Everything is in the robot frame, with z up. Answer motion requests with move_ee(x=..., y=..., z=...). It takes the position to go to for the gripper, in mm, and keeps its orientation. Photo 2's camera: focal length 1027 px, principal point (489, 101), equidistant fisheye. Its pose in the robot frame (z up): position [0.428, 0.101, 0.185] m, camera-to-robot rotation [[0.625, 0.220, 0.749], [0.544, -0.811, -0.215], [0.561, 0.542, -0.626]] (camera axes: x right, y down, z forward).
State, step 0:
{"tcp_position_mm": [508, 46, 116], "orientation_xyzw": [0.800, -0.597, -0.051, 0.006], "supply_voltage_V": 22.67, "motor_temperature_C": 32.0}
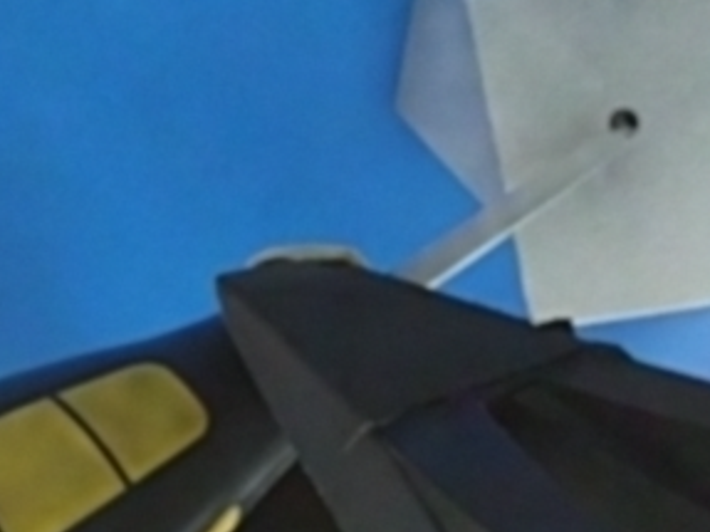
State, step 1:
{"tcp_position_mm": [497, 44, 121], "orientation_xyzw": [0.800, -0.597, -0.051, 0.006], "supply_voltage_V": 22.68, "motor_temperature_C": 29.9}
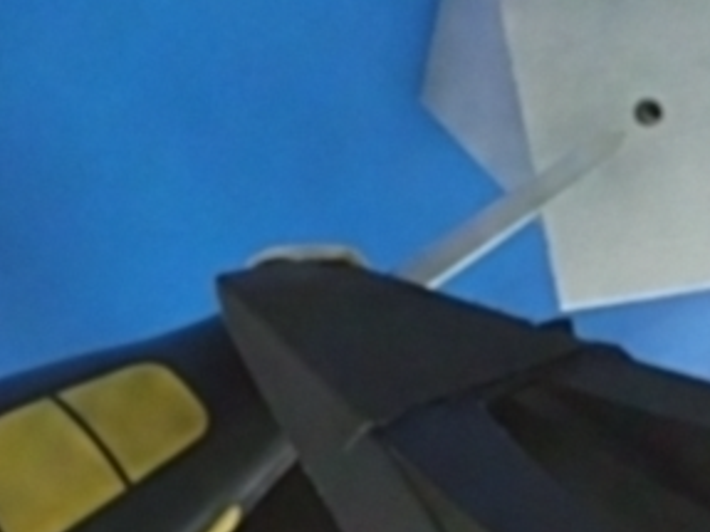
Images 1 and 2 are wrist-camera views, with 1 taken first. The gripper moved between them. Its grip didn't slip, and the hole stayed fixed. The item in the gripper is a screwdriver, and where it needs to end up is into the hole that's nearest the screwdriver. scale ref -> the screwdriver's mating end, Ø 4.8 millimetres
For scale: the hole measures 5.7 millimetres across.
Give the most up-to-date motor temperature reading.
29.9 C
